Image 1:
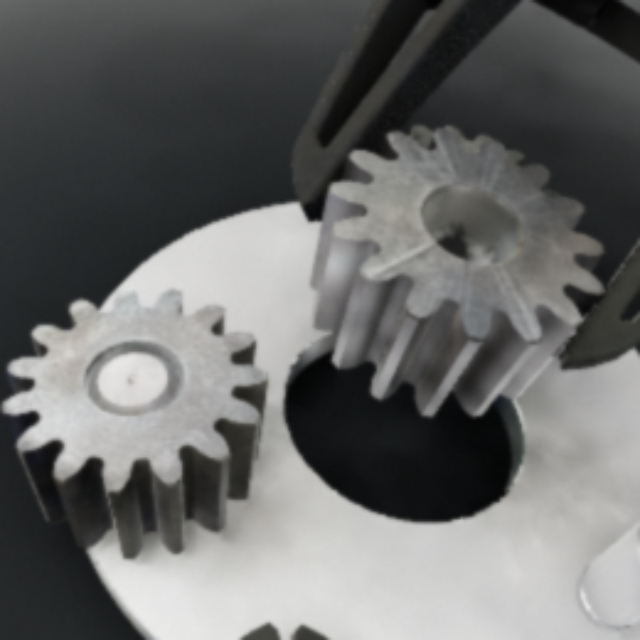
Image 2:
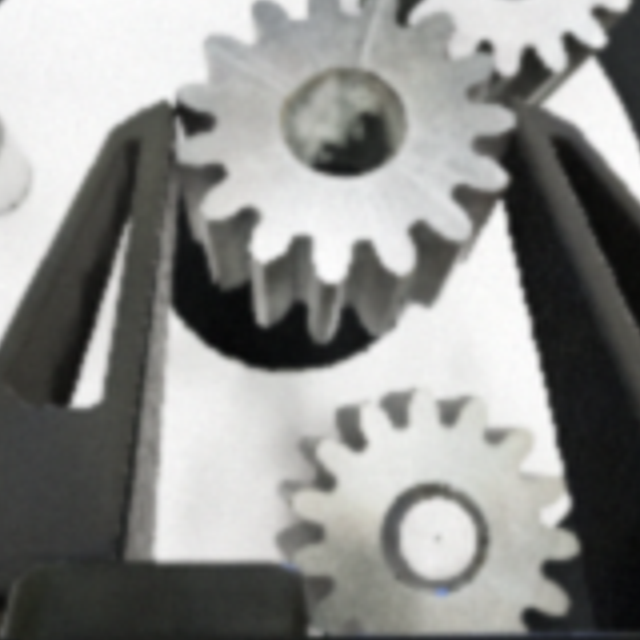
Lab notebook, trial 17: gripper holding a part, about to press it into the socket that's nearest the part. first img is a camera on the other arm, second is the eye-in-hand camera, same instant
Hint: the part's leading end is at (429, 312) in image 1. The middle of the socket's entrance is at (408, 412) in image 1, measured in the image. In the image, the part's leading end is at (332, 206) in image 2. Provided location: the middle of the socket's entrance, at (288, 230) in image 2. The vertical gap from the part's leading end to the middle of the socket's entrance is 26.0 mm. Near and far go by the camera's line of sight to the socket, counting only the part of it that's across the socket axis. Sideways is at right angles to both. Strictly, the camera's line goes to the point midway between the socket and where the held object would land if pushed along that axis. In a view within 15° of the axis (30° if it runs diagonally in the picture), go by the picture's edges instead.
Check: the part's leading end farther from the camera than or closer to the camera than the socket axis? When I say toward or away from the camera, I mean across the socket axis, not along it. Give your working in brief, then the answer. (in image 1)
Image 1: lower end at (429, 312), socket at (408, 412)
Image 2: lower end at (332, 206), socket at (288, 230)
Let g be the gap along the axis, d the offset away from image 1's camera, and s the offset to the right in image 1
s ≈ -3.6 mm
In image 1 it looks 18.5 mm out along the axis: 0.63 g + 0.78 d + 0.01 s = 18.5
In image 2 it looks 5.8 mm out along the axis: 0.23 g - 0.8 d - 0.56 s = 5.8
Solving: g = 26.0 mm, d = 2.8 mm
Final answer: farther

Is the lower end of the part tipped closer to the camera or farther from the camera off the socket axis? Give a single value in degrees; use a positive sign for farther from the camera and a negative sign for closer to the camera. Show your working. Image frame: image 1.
If it were straight, the part would be seen about 47° from end-on
It's seen about 36° from end-on
Its upper end leans 47 - 36 = 11° closer to the camera, so its lower end points farther from the camera
Final answer: +11

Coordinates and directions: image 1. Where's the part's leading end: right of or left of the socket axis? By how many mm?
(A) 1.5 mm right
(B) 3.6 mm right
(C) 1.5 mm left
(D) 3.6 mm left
D
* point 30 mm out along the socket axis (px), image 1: (451, 315)
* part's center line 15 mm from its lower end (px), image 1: (453, 265)
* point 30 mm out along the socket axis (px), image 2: (307, 186)
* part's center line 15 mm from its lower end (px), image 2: (337, 161)
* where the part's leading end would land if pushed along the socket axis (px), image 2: (312, 242)
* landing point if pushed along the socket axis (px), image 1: (396, 395)

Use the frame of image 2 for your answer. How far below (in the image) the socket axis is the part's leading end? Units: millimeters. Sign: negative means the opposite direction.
+2.0

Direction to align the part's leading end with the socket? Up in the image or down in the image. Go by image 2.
up

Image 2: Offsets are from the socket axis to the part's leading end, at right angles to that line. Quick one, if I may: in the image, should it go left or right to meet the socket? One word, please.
left
